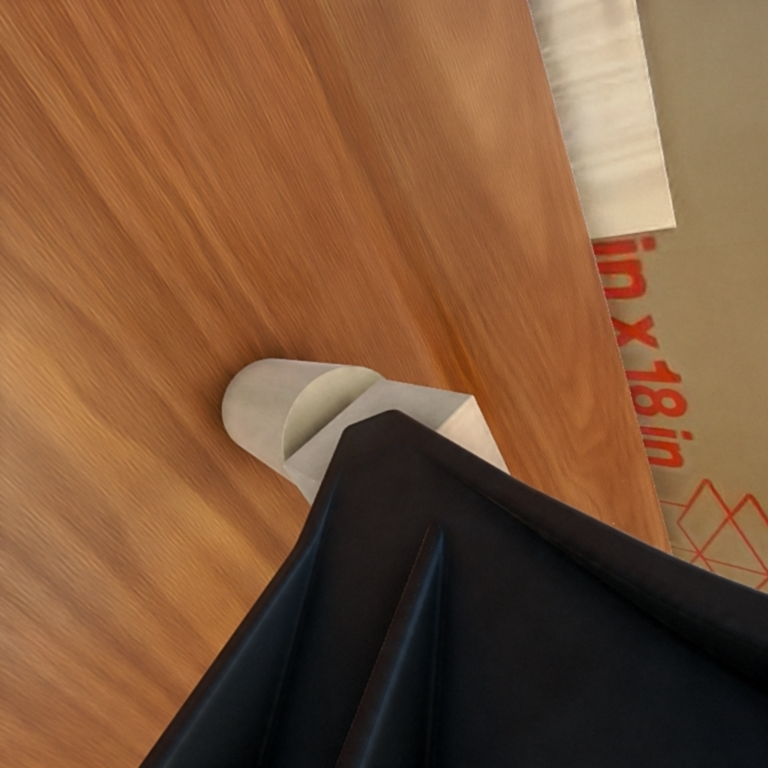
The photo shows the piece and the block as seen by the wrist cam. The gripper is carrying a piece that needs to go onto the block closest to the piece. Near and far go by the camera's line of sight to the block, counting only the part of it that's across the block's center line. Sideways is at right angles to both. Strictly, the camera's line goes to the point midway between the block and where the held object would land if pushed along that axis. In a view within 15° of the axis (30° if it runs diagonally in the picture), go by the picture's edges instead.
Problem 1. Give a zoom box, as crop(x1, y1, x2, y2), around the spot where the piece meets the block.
crop(170, 300, 510, 640)
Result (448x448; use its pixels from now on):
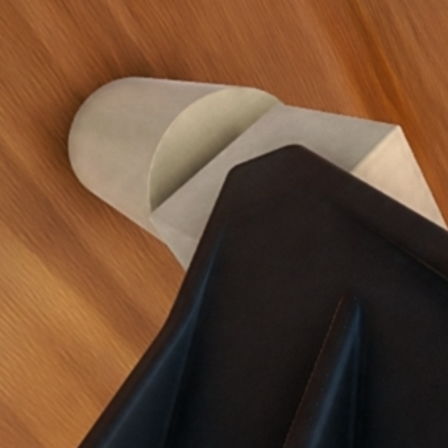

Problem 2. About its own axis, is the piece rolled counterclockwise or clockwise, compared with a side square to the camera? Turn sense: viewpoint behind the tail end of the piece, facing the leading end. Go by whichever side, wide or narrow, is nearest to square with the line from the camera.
clockwise

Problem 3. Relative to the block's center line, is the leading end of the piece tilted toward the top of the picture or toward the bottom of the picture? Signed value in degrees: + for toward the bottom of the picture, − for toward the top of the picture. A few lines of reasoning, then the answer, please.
Leading end at (257, 224)
10 mm back along its center line: (293, 240)
If it were straight, that would be at (291, 245)
The difference has a component of 5.4 px toward the top of the picture
At about 6.51 px/mm, that's 5.4 / 6.51 = 0.8 mm
Its tail end leans asin(0.8 / 10) = 5° that way, so its leading end points toward the bottom of the picture
Answer: 5

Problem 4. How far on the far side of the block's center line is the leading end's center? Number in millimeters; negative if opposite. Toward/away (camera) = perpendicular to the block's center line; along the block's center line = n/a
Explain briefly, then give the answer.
Leading end at (257, 224), block at (233, 177)
Gap along the axis ≈ 7.5 mm
Pushed straight on, it lands at (234, 210)
Its miss has a component of 16.7 px to the far side
Scale that way ≈ 4.65 px/mm
Offset = 16.7 / 4.65 = 3.6 mm
Answer: 3.6

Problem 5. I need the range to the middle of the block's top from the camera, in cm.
12.7 cm

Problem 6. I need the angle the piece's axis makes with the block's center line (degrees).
5°
